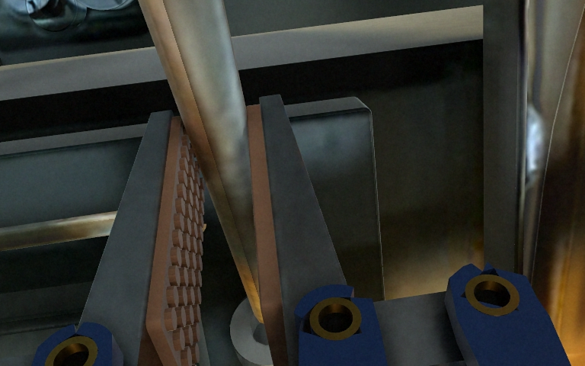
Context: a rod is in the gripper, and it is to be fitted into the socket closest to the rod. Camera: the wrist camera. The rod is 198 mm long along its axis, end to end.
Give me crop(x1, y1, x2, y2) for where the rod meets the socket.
crop(200, 256, 310, 366)
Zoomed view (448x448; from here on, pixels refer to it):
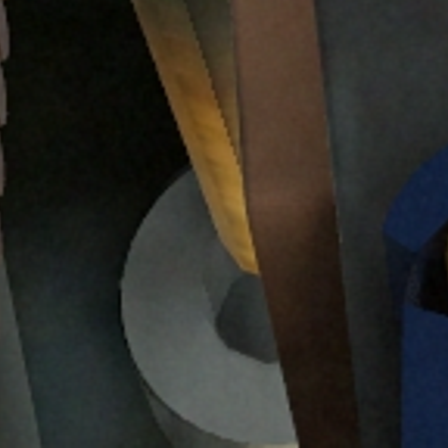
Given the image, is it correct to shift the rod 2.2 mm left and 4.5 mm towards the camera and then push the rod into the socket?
Not yet. Tilt the rod's rear end 3 degrees away from the camera, pivoting on its leading end. Then make that move, and slide it straight in.
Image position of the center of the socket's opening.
x=280, y=284
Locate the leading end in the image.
x=287, y=212
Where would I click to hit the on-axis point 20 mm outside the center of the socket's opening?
x=255, y=191
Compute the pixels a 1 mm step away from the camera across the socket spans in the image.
10.4
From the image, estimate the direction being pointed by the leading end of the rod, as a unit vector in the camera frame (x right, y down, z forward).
[0.07, 0.55, 0.83]
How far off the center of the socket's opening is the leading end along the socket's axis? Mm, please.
4.7 mm
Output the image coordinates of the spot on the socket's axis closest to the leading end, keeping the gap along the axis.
x=274, y=264
